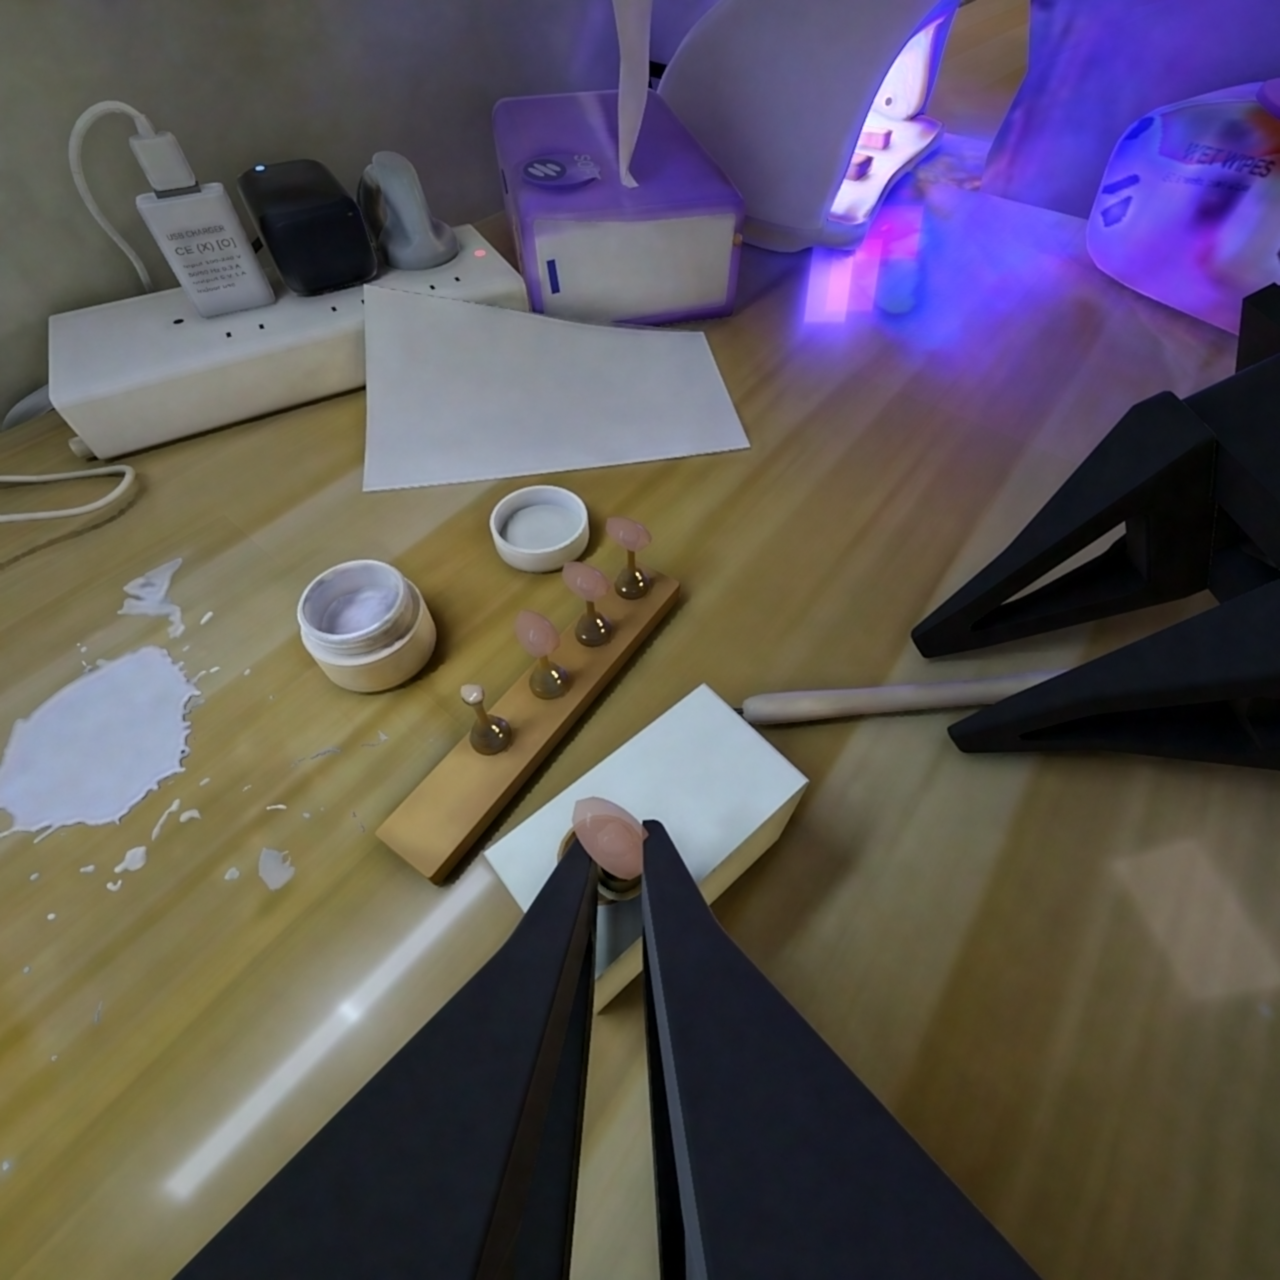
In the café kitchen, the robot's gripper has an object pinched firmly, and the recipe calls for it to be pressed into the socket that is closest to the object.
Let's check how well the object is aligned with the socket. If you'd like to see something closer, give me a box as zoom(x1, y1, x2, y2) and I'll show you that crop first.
zoom(500, 750, 750, 1000)
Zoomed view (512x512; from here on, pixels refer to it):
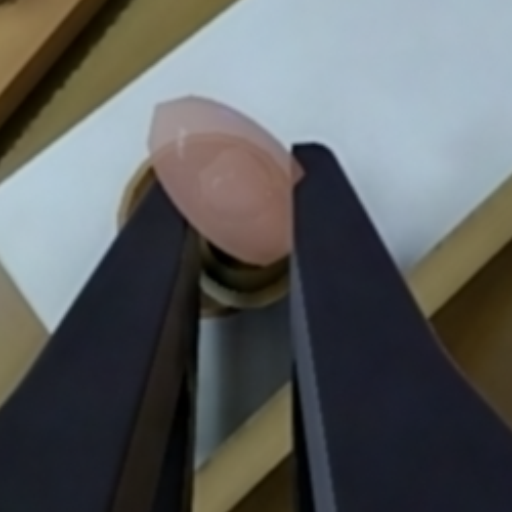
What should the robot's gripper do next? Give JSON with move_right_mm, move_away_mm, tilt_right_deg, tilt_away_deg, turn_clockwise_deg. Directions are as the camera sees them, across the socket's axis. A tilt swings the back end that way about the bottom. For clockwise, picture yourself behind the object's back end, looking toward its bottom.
{"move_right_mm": -3.4, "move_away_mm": 3.4, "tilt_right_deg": 1, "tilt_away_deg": 5, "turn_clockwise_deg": 0}
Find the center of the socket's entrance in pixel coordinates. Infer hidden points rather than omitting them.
(208, 221)
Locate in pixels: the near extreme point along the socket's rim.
(219, 308)
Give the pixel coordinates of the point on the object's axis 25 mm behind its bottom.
(236, 178)
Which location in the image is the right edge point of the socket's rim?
(290, 207)
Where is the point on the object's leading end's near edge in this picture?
(257, 307)
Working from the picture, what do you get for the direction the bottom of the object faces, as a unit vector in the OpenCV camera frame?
[0.01, 0.51, 0.86]
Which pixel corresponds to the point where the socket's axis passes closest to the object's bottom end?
(206, 211)
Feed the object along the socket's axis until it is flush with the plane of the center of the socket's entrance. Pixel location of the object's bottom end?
(248, 251)
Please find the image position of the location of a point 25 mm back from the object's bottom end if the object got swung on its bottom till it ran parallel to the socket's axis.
(238, 147)
